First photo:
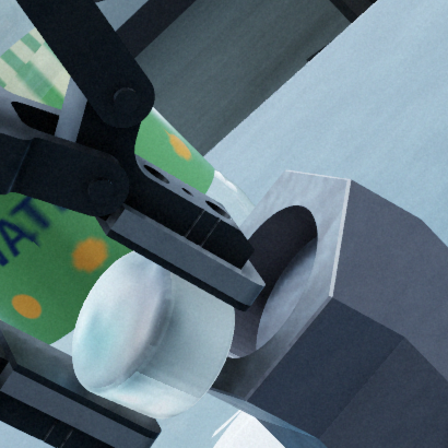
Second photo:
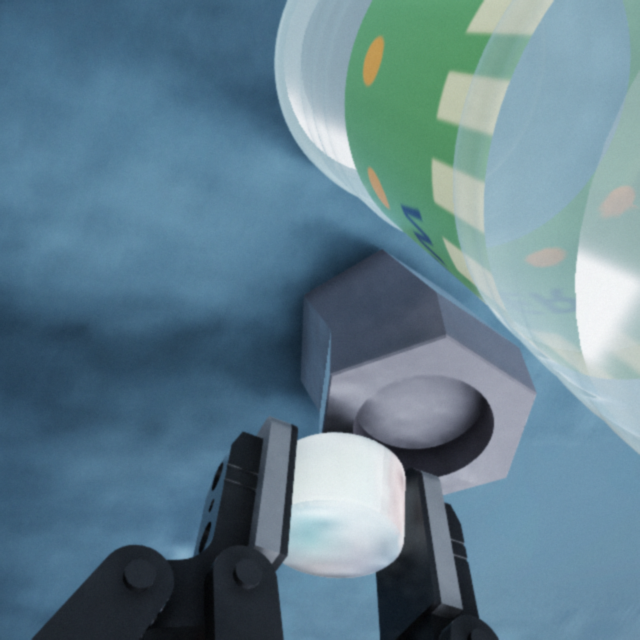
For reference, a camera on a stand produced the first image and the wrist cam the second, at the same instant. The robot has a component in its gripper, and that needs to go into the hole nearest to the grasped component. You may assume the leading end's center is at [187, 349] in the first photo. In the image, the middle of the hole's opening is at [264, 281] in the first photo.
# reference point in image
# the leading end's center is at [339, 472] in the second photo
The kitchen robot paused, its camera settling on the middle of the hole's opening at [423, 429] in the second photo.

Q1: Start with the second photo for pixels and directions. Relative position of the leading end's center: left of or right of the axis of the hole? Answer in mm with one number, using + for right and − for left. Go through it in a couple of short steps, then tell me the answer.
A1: Leading end at [339, 472], hole at [423, 429]
Gap along the axis ≈ 12.1 mm
Pushed straight in, it lands at [339, 437]
Its miss has a component of 83.9 px left
Scale that way ≈ 3.89 px/mm
Offset = 83.9 / 3.89 = 21.6 mm
Answer: -21.6

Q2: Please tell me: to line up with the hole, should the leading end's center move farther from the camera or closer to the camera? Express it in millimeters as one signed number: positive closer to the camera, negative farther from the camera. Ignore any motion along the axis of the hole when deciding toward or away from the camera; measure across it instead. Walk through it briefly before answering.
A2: The second photo: leading end at [339, 472], hole at [423, 429]
The first photo: leading end at [187, 349], hole at [264, 281]
Let g be the gap along the axis, d the offset away from the second photo's camera, and s the offset to the right in the second photo
s ≈ -21.6 mm
In the second photo it looks 7.5 mm out along the axis: 0.69 g + 0.73 d + 0.07 s = 7.5
In the first photo it looks 7.4 mm out along the axis: 0.9 g - 0.42 d + 0.14 s = 7.4
Solving: g = 12.0 mm, d = 1.0 mm
Answer: 1.0

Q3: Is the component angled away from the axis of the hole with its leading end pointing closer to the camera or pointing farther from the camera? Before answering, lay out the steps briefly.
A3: Leading end at [339, 472]
10 mm back along its center line: [337, 507]
If it were straight, that would be at [339, 504]
The difference has a component of 3.5 px farther from the camera
At about 2.95 px/mm, that's 3.5 / 2.95 = 1.2 mm
Its tail end leans asin(1.2 / 10) = 7° that way, so its leading end points closer to the camera
Answer: Closer
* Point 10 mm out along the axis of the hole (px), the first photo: [227, 260]
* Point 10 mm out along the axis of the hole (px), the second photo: [427, 458]
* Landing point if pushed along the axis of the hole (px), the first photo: [233, 373]

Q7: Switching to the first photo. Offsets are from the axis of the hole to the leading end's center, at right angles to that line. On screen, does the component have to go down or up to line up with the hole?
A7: Up
